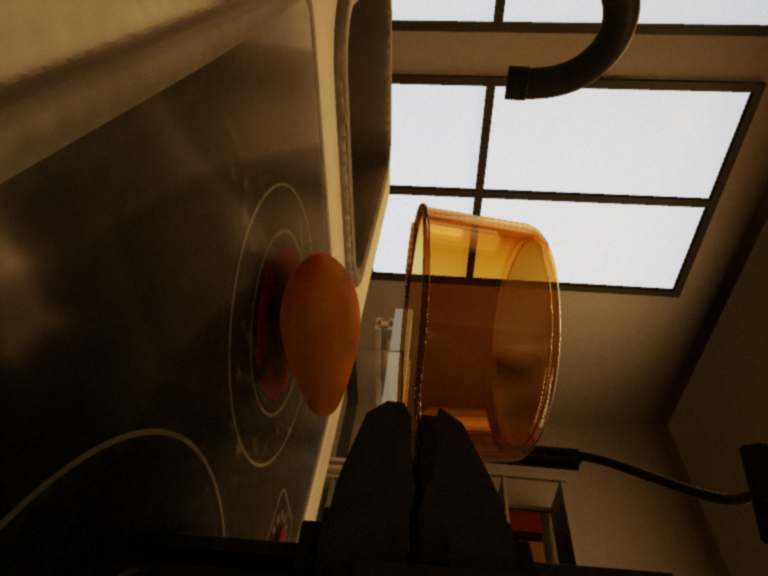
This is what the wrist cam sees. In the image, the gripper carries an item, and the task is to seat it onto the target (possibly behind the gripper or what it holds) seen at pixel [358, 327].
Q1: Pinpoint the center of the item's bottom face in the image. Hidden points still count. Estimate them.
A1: (408, 331)

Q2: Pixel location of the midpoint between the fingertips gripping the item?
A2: (410, 432)

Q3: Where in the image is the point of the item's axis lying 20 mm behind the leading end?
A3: (467, 336)

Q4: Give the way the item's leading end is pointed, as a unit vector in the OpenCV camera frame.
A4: [-1.00, -0.09, -0.01]

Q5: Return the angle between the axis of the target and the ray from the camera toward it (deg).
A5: 82

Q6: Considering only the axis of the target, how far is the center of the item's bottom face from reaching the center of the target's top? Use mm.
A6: 15.9 mm

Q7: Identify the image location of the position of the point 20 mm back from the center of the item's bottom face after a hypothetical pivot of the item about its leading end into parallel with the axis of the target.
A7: (468, 335)

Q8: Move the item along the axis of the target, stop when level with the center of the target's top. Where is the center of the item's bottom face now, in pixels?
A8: (361, 328)

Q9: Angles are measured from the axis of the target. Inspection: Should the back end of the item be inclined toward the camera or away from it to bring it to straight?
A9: The back end should be inclined 6° toward the camera.

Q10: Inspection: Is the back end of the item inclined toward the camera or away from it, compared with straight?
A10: The back end is inclined 6° away from the camera.

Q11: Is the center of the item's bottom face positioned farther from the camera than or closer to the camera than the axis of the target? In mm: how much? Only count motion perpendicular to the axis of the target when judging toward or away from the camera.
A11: Hard to tell from this view: probably between 3.0 mm closer and 8.0 mm farther. A closer look or another angle would help.

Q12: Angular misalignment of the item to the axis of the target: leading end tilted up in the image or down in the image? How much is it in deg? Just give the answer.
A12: 1° up

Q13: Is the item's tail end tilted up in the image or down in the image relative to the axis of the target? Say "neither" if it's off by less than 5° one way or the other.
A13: neither
